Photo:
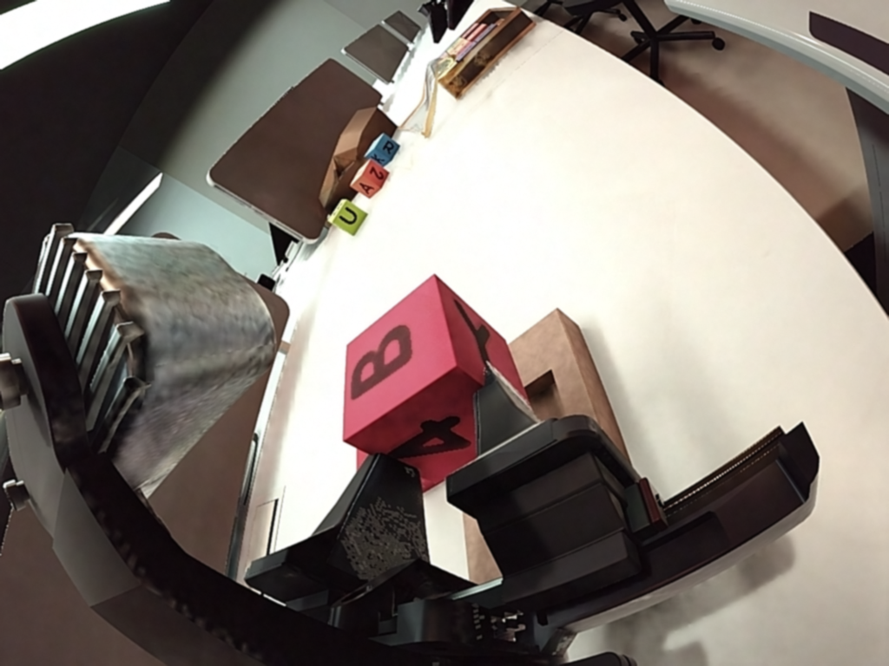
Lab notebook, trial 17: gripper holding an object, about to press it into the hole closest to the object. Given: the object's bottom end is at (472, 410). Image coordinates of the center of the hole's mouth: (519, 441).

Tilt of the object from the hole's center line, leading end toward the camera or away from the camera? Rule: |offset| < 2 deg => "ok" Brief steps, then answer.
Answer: Leading end at (472, 410)
50 mm back along its center line: (389, 352)
If it were straight, that would be at (376, 363)
The difference has a component of 5.4 px toward the camera
At about 1.17 px/mm, that's 5.4 / 1.17 = 4.6 mm
Its back end leans asin(4.6 / 50) = 5° that way, so its leading end points away from the camera
=> Away
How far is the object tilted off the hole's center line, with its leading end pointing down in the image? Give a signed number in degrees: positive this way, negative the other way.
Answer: 6
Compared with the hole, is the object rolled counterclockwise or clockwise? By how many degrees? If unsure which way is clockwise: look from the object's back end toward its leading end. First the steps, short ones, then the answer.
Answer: Across its leading end, its midline runs from (428, 436) to (521, 379)
Matched to the hole, that would run from (428, 432) to (522, 384)
So it's rolled about 6° counterclockwise
=> Counterclockwise, 6 deg
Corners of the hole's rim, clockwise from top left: (472, 420), (551, 368), (581, 468), (484, 513)
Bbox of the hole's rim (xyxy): [472, 368, 581, 513]
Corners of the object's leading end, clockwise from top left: (423, 395), (506, 339), (539, 428), (435, 484)
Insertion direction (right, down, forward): [0.74, 0.44, 0.51]
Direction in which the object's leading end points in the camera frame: [0.64, 0.52, 0.57]
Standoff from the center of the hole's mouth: 35.4 mm
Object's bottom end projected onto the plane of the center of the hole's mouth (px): (523, 433)
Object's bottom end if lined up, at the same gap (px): (468, 419)
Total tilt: 8 deg
